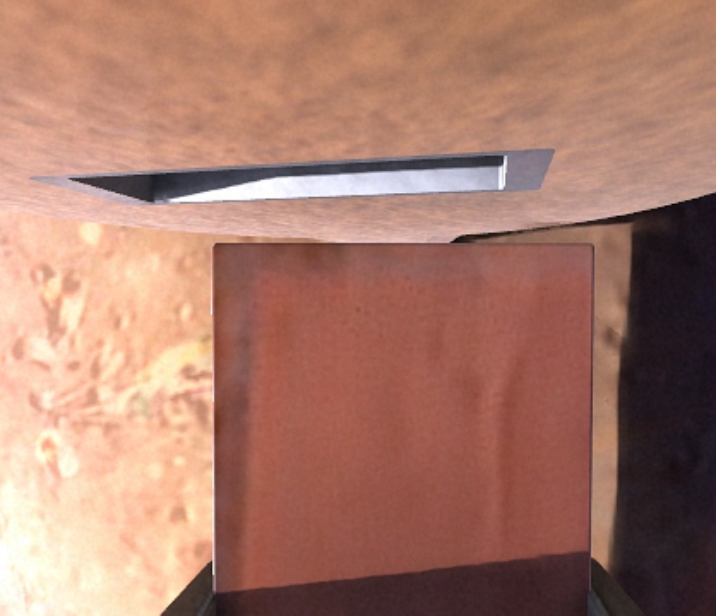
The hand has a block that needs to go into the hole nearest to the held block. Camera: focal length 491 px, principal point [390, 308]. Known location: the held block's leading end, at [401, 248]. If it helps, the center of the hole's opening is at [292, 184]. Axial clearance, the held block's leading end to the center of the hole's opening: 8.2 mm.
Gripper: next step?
Roll the block 11° counterclockwise, as seen from its tail end. Move the block 1.8 cm left and 1.2 cm towards the camera. Then push it straight in.
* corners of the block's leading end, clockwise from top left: [210, 242], [596, 242], [558, 252], [244, 252]
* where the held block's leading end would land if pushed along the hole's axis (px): [402, 202]
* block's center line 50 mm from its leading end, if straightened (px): [400, 525]
